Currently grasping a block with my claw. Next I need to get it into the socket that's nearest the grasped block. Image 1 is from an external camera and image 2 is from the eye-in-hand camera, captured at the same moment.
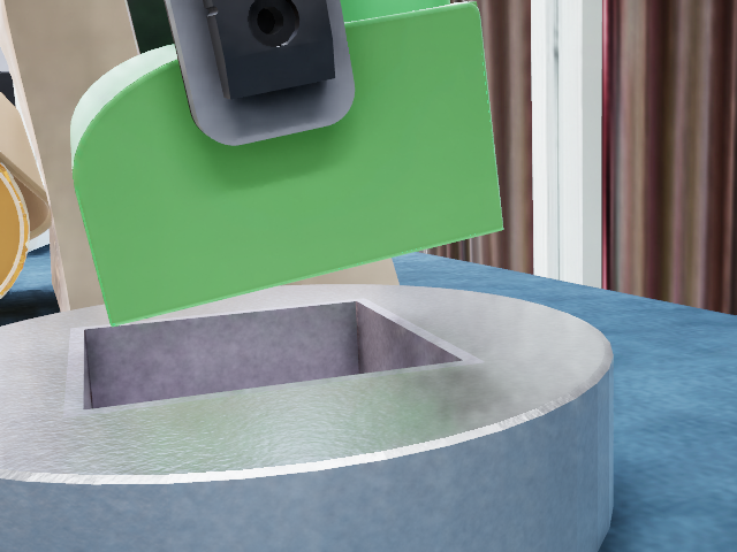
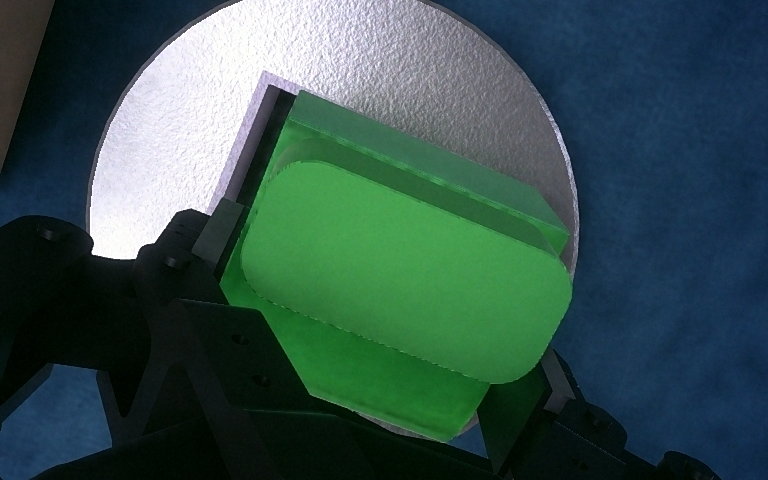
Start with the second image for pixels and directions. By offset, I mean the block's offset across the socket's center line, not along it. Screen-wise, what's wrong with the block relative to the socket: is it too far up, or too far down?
It's too far down on the screen.
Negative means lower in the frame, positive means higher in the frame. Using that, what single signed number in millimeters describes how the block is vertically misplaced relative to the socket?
-1 mm
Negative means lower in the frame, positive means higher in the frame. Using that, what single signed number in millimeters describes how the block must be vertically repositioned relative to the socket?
+1 mm
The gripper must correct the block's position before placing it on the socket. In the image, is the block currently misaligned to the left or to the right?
To the right
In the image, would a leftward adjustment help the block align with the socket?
Yes
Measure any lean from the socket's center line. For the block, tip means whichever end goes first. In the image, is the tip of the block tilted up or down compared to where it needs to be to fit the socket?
up
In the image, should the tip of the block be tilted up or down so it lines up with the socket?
down
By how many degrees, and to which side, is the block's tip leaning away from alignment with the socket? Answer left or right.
2 degrees, left
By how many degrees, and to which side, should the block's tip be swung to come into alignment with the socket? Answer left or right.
2 degrees, right
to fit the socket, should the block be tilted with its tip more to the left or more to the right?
right
